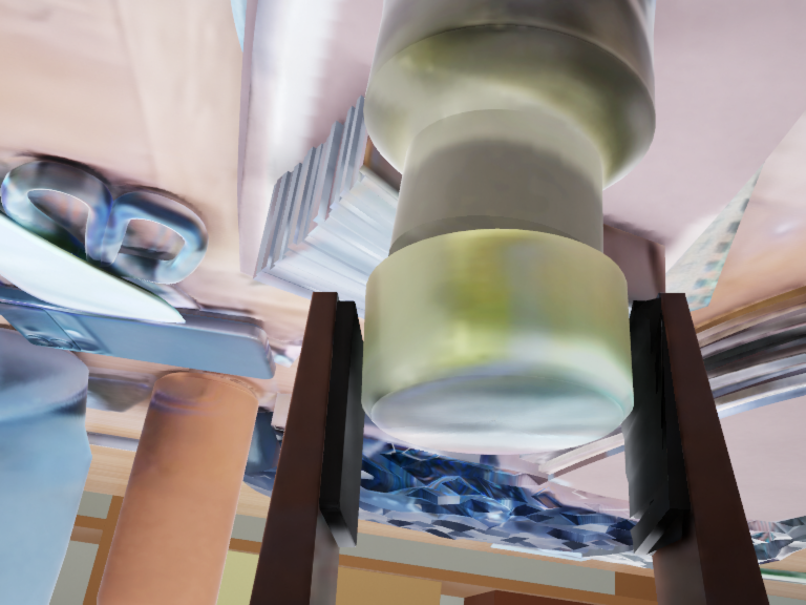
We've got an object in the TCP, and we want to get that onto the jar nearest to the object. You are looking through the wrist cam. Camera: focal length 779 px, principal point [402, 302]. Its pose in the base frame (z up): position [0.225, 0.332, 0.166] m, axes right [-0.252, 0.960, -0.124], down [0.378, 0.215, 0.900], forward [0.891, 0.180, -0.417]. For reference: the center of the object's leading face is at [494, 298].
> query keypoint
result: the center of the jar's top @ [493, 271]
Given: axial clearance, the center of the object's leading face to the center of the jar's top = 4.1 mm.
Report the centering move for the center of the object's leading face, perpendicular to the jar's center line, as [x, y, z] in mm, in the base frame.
[-2.3, -1.4, 0.0]
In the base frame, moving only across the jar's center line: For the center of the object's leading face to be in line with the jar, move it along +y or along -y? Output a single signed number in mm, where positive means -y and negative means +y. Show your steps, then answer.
Move right ≈ -0.6 mm, along [-0.32, 0.95, 0.00]
Move to the far side ≈ -2.6 mm, along [0.95, 0.32, 0.00]
y: -0.6 × 0.95 + -2.6 × 0.32 = -1.4 mm
Answer: 1.4
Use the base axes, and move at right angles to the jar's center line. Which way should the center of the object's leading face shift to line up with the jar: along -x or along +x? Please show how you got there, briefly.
Move right ≈ -0.6 mm, along [-0.32, 0.95, 0.00]
Move to the far side ≈ -2.6 mm, along [0.95, 0.32, 0.00]
x: -0.6 × -0.32 + -2.6 × 0.95 = -2.3 mm
Answer: -x
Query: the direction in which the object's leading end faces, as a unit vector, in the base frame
[0.04, -0.08, -1.00]
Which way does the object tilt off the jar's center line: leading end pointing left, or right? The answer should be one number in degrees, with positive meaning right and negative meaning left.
-5
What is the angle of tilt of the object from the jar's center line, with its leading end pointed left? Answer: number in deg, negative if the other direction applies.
5
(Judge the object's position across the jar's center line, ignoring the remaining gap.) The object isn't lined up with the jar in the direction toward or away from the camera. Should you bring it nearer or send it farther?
Nearer
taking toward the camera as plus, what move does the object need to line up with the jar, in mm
+2.6 mm
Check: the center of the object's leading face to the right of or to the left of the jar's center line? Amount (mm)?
Right, 0.6 mm
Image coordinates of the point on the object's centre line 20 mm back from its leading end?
[496, 404]
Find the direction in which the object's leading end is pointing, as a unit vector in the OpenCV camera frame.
[0.03, -0.90, 0.44]
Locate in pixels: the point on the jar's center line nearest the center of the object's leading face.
[491, 292]
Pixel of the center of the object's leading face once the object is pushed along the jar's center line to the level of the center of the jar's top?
[496, 278]
